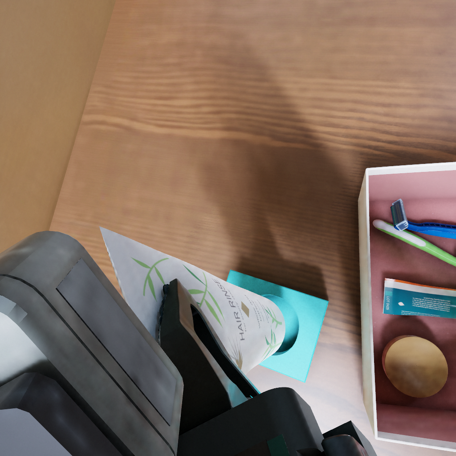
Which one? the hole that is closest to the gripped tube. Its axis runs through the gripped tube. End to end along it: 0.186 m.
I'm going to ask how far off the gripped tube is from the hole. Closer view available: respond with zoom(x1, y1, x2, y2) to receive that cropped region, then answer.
zoom(200, 260, 330, 390)
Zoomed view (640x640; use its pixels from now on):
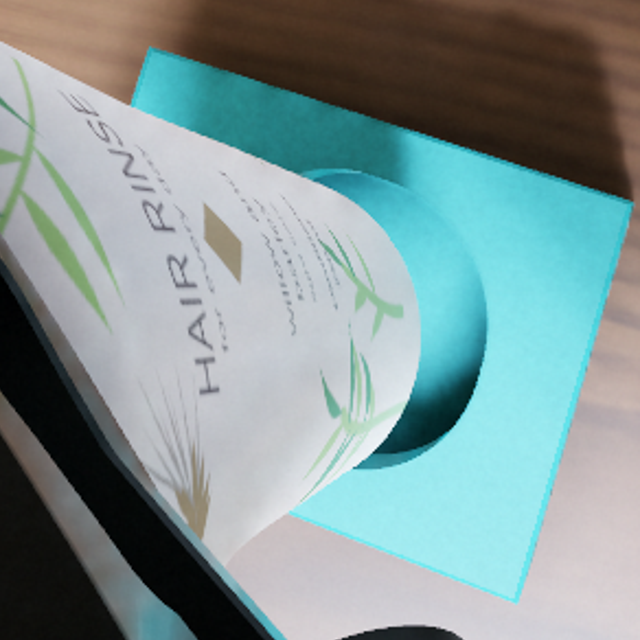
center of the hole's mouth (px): (345, 316)
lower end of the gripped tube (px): (272, 330)
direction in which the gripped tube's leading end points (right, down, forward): [0.29, 0.26, 0.92]
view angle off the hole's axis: 9°
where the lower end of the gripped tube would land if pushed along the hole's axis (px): (307, 320)
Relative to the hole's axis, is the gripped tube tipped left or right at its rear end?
left
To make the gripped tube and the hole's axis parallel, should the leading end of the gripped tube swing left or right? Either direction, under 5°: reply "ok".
ok
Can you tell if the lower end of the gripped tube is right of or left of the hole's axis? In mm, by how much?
left, 6.9 mm
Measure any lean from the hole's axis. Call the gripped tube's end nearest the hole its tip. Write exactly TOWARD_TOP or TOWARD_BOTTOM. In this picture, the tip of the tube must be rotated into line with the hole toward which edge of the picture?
TOWARD_TOP
